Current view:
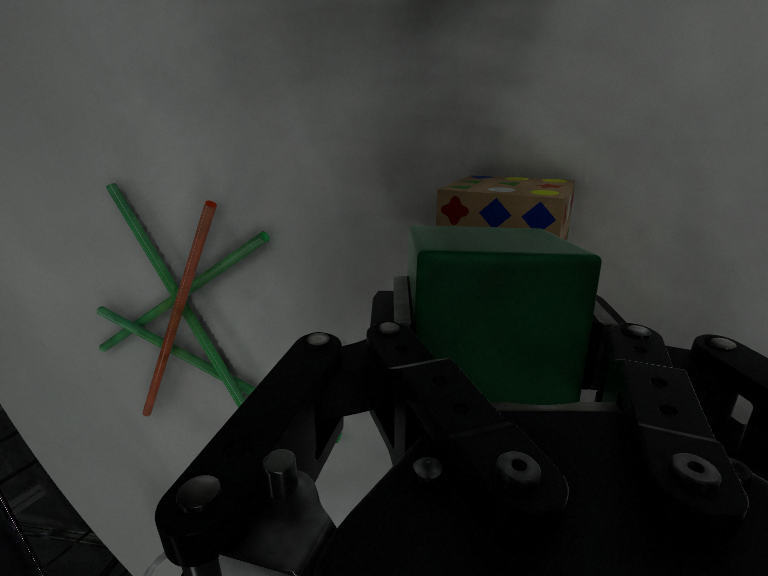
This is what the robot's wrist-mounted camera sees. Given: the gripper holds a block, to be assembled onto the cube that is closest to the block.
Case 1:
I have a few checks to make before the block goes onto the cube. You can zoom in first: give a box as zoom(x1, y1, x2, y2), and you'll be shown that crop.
zoom(380, 140, 670, 430)
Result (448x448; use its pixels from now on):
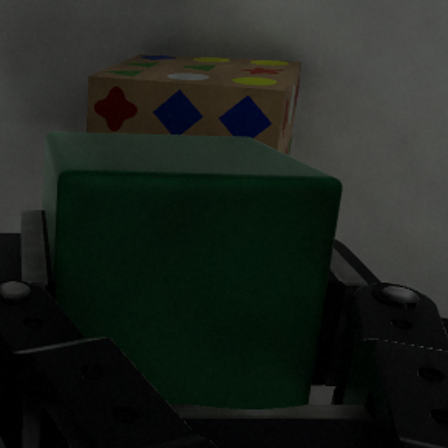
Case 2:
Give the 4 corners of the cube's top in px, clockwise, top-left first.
[86, 76], [287, 88], [262, 278], [81, 249]
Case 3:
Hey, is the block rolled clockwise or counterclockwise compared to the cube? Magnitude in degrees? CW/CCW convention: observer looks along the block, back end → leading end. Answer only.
Clockwise, 1 deg
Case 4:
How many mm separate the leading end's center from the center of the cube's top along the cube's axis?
32.6 mm
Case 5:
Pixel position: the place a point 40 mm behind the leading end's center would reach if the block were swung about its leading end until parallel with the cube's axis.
[88, 299]
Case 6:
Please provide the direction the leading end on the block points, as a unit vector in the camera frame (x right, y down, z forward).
[0.00, -0.28, 0.96]
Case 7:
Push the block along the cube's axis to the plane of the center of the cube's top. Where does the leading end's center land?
[170, 195]
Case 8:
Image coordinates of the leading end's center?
[140, 233]
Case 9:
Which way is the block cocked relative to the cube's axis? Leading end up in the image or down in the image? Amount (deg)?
Down, 5 deg
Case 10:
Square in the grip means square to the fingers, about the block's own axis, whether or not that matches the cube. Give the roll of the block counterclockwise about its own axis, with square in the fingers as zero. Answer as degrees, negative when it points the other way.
-1
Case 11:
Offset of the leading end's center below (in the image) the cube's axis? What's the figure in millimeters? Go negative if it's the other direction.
5.5
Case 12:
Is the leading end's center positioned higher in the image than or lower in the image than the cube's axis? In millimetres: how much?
Lower, 5.5 mm
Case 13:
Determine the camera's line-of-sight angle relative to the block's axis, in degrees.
19 deg
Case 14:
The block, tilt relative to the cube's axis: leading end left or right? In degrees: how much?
Left, 25 deg
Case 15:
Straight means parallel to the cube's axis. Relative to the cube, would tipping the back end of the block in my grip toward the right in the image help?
No
